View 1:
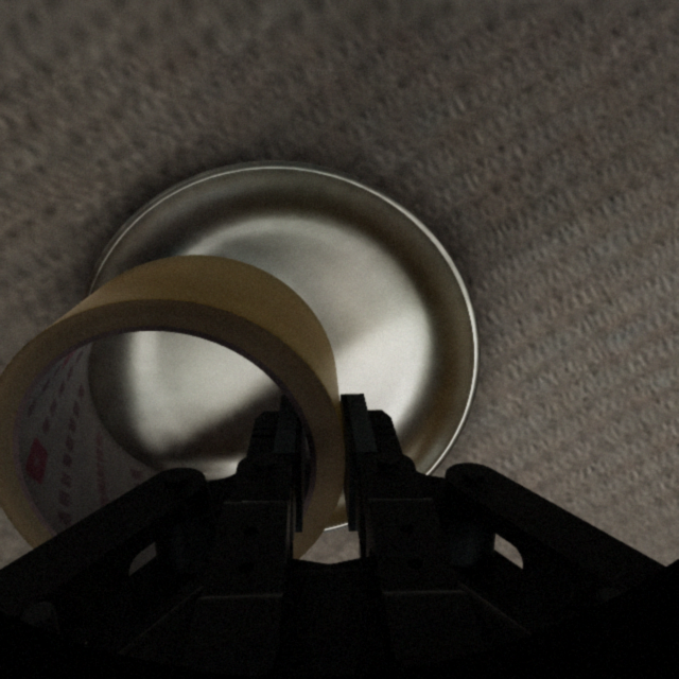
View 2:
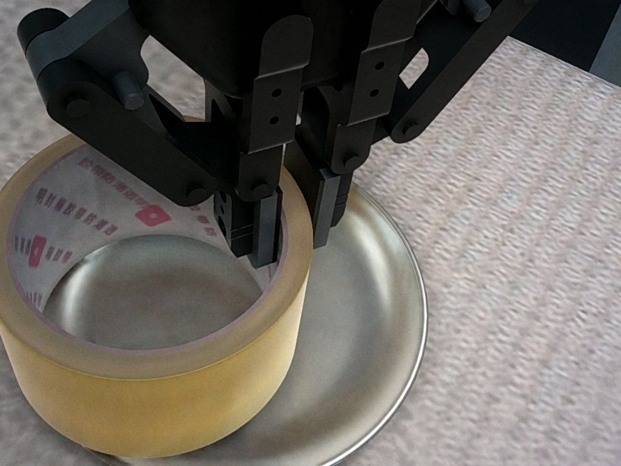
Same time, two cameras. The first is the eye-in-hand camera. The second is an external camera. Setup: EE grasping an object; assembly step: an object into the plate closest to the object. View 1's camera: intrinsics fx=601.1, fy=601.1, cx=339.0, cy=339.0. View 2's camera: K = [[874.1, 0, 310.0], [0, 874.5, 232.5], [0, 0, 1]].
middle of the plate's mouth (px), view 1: (280, 370)
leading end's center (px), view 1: (200, 384)
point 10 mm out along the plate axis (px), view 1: (278, 382)
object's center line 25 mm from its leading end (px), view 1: (186, 418)
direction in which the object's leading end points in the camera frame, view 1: [-0.05, -0.33, 0.94]
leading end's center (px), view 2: (157, 324)
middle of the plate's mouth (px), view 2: (228, 294)
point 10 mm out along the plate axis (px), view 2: (229, 278)
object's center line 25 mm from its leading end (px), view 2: (154, 283)
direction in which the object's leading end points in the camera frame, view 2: [-0.10, 0.59, 0.80]
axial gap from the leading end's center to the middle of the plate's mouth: 0.32 cm
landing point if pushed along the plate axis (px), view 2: (157, 329)
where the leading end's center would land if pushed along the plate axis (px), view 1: (202, 381)

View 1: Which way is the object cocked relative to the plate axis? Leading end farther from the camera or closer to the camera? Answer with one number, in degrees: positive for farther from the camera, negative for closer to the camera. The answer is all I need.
+1

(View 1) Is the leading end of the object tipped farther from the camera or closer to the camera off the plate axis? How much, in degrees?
1° farther

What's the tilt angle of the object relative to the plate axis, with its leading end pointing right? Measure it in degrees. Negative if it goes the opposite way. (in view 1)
-1

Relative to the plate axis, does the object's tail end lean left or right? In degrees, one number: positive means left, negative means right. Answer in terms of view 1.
-1

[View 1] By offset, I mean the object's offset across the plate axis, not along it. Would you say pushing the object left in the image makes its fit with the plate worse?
Yes

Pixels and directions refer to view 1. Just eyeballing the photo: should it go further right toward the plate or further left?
It should go further right.

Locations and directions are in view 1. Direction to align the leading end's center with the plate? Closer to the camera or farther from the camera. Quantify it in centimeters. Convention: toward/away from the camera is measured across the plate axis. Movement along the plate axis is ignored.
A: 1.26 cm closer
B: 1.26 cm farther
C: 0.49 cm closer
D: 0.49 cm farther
A

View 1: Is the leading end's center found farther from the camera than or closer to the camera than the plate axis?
farther
